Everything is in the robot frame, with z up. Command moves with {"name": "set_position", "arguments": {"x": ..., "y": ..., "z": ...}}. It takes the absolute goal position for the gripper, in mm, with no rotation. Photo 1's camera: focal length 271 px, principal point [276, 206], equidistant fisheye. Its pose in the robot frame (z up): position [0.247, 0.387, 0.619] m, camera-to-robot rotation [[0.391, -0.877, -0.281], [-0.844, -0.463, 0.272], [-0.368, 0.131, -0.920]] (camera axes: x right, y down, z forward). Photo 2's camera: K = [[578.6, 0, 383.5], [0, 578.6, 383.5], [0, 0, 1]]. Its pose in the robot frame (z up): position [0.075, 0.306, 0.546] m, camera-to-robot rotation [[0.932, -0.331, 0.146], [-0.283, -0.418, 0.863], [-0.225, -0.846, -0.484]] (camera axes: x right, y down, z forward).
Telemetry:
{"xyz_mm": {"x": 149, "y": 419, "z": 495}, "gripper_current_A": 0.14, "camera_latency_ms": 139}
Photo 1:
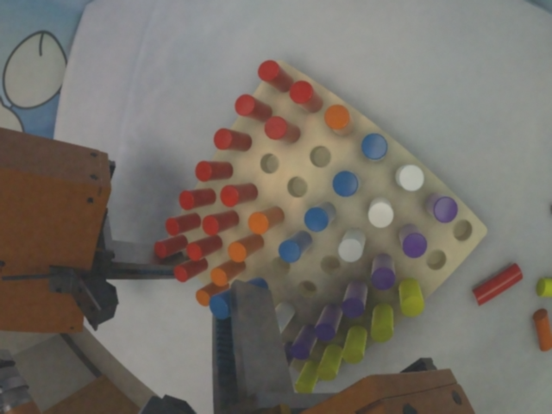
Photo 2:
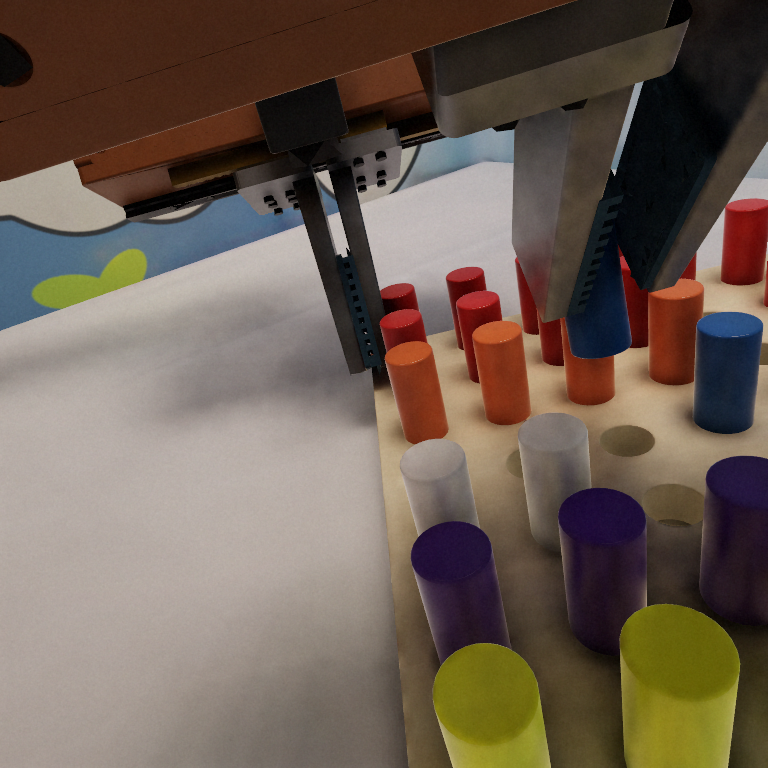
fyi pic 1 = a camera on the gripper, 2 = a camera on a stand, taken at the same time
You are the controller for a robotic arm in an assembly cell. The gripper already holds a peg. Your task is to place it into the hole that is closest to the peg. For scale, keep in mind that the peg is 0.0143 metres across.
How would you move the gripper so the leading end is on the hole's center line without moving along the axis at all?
{"name": "set_position", "arguments": {"x": 155, "y": 418, "z": 495}}
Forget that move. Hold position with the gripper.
{"name": "set_position", "arguments": {"x": 149, "y": 419, "z": 495}}
